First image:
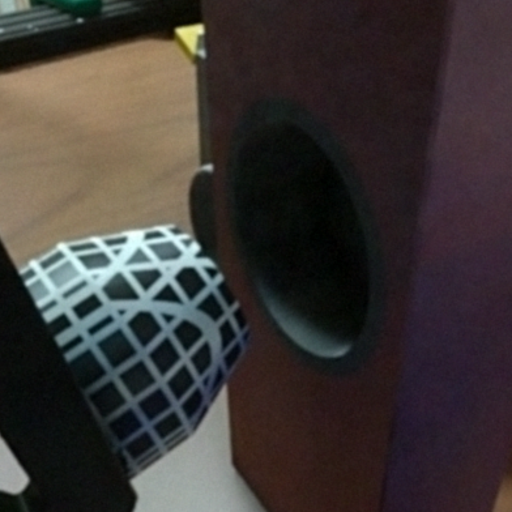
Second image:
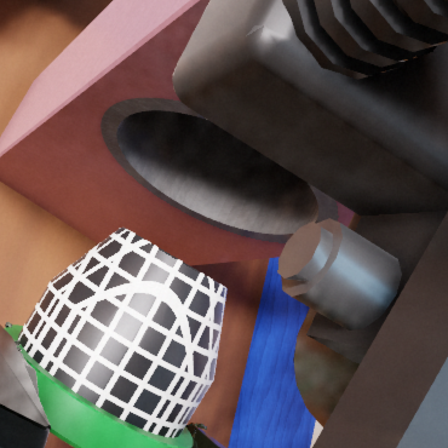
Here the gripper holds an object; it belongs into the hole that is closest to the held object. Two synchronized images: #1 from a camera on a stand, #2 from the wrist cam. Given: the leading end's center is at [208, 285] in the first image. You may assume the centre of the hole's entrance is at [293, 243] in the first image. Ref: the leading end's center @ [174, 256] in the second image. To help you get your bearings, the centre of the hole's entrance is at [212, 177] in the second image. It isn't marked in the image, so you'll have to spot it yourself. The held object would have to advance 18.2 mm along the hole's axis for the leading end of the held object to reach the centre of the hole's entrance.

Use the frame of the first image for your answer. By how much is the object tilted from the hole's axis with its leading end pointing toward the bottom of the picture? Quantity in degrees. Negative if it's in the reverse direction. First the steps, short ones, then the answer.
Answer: Leading end at [208, 285]
20 mm back along its center line: [112, 351]
If it were straight, that would be at [99, 322]
The difference has a component of 32.1 px toward the bottom of the picture
At about 6.06 px/mm, that's 32.1 / 6.06 = 5.3 mm
Its back end leans asin(5.3 / 20) = 15° that way, so its leading end points toward the top of the picture
Answer: -15

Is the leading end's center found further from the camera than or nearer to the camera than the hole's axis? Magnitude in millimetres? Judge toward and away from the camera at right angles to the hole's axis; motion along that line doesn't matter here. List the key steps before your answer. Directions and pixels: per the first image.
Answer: The first image: leading end at [208, 285], hole at [293, 243]
The second image: leading end at [174, 256], hole at [212, 177]
Let g be the gap along the axis, d the offset away from the first image's camera, and s the offset downward in the first image
s ≈ 2.5 mm
In the first image it looks 16.1 mm out along the axis: 0.88 g + 0.48 d - 0.01 s = 16.1
In the second image it looks 0.3 mm across the axis (right is positive): -0.98 d + 0.2 s = 0.3
Solving: g = 18.2 mm, d = 0.2 mm
Answer: 0.2 mm further

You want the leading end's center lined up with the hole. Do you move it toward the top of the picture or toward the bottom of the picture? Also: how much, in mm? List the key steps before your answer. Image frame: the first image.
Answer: Leading end at [208, 285], hole at [293, 243]
Gap along the axis ≈ 18.2 mm
Pushed straight in, it lands at [296, 256]
Its miss has a component of 13.8 px toward the bottom of the picture
Scale that way ≈ 5.45 px/mm
Offset = 13.8 / 5.45 = 2.5 mm
Answer: 2.5 mm up

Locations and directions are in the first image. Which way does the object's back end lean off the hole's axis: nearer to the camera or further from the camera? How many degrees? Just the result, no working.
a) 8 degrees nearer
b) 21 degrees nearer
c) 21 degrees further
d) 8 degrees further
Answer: d

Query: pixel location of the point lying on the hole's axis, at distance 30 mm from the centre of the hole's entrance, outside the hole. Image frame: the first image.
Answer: [141, 292]

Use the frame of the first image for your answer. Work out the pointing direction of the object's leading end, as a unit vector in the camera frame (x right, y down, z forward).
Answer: [0.80, -0.56, 0.22]

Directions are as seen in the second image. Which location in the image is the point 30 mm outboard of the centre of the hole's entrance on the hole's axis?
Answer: [148, 304]

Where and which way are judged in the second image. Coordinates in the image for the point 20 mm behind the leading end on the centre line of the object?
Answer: [124, 340]

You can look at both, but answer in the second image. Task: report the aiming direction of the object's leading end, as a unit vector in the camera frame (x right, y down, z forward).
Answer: [0.51, -0.86, -0.06]

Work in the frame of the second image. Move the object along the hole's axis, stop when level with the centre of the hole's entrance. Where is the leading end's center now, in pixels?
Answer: [211, 182]

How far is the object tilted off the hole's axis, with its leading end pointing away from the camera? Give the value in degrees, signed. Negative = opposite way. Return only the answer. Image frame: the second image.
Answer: -17

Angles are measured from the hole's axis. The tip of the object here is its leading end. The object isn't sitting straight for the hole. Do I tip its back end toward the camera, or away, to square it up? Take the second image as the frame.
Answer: Toward
